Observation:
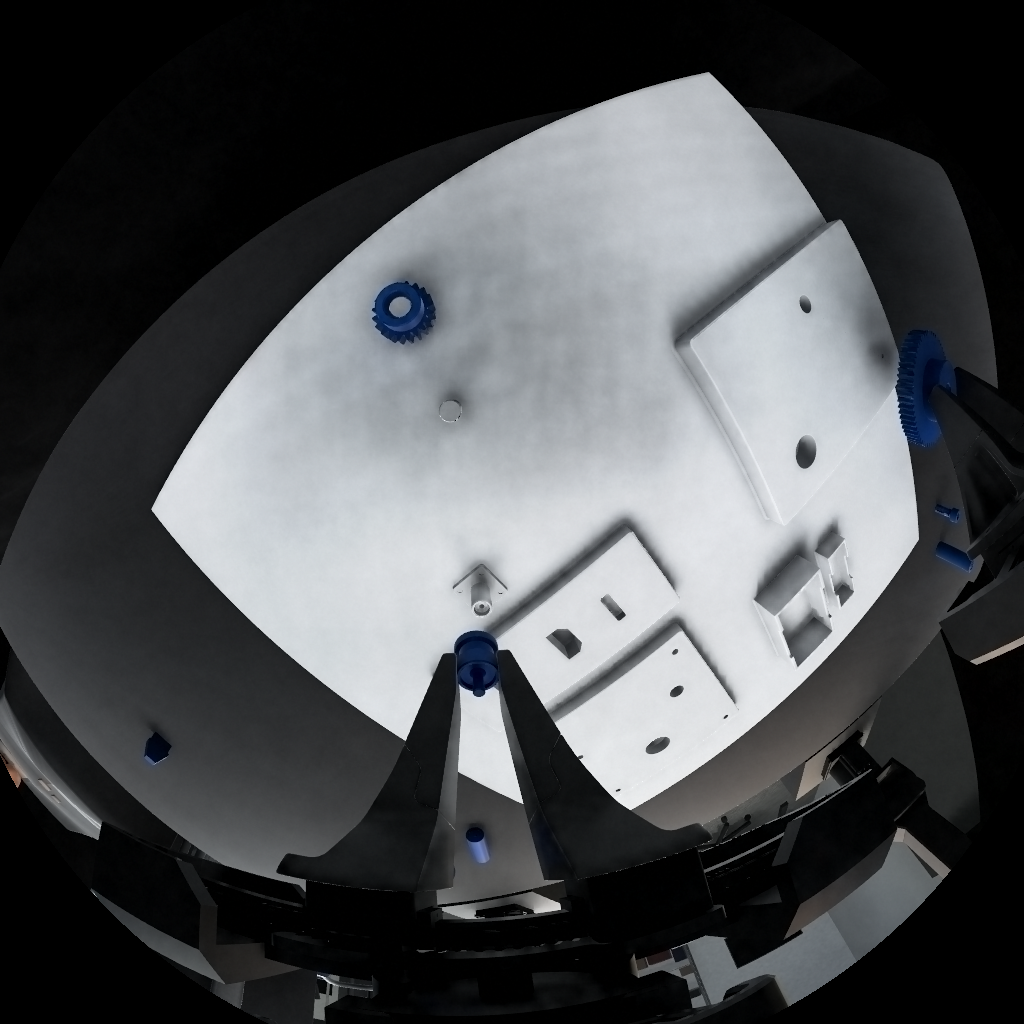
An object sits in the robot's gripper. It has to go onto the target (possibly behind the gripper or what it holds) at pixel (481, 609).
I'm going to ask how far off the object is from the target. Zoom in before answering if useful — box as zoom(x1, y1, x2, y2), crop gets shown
zoom(370, 570, 550, 750)
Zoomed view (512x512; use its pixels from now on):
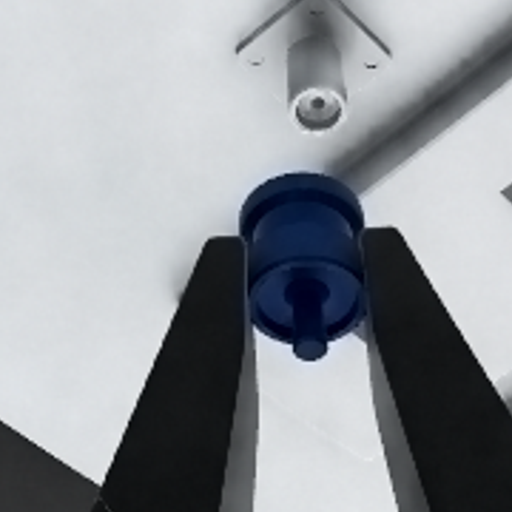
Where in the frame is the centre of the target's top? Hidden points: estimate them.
(318, 111)
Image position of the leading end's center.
(301, 219)
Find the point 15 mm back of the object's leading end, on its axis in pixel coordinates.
(307, 304)
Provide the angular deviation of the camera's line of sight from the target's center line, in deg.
31
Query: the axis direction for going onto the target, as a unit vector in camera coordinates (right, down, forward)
[-0.11, -0.29, 0.95]
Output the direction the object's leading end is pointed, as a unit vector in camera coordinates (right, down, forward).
[-0.12, -0.32, 0.94]
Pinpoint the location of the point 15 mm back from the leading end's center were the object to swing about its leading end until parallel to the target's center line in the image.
(306, 302)
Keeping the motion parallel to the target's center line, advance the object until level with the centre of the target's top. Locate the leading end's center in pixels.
(294, 100)
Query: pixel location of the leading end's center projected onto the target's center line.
(329, 230)
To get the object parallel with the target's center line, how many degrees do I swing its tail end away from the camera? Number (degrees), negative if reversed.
-1
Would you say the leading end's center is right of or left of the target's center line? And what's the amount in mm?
3.2 mm left
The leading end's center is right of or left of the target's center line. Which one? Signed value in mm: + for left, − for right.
3.2
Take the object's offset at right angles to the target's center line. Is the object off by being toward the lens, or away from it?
Toward the lens, 2.0 mm.
